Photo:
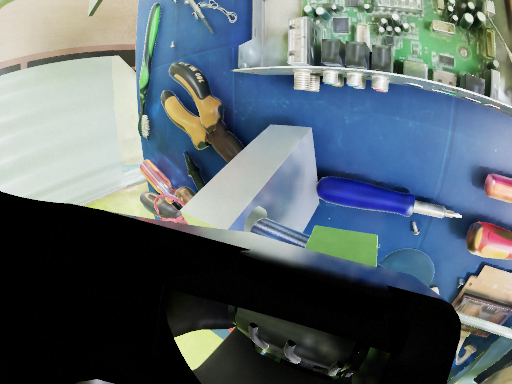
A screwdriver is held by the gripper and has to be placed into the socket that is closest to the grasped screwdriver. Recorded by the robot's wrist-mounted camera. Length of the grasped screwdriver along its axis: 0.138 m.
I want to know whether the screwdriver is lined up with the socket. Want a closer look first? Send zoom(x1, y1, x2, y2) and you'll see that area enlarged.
zoom(200, 180, 300, 280)
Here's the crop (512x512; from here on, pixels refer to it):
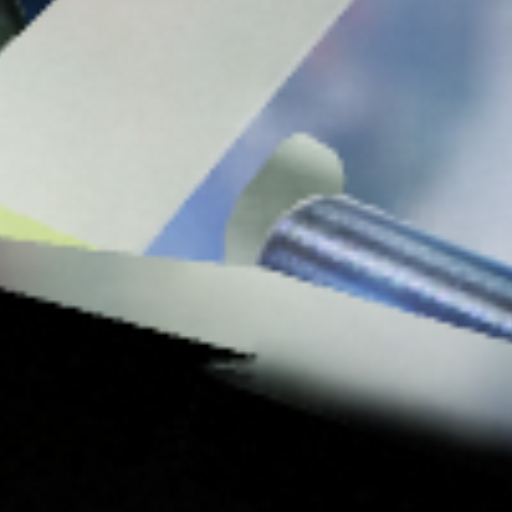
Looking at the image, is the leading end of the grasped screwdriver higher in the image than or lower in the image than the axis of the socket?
lower
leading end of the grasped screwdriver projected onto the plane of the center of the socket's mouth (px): [281, 260]
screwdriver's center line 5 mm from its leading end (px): [335, 284]
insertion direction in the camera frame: [-0.81, -0.21, 0.55]
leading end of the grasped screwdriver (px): [294, 264]
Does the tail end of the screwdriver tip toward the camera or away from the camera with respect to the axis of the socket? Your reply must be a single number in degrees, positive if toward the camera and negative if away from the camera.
7
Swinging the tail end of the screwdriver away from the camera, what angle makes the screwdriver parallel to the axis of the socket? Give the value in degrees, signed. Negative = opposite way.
7
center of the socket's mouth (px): [286, 237]
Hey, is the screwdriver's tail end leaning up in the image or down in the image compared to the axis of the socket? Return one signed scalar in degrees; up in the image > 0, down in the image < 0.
-5
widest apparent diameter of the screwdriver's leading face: 151 px
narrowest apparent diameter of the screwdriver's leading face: 92 px
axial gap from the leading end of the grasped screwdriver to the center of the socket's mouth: 1.4 mm
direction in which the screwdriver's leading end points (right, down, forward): [-0.72, -0.24, 0.66]
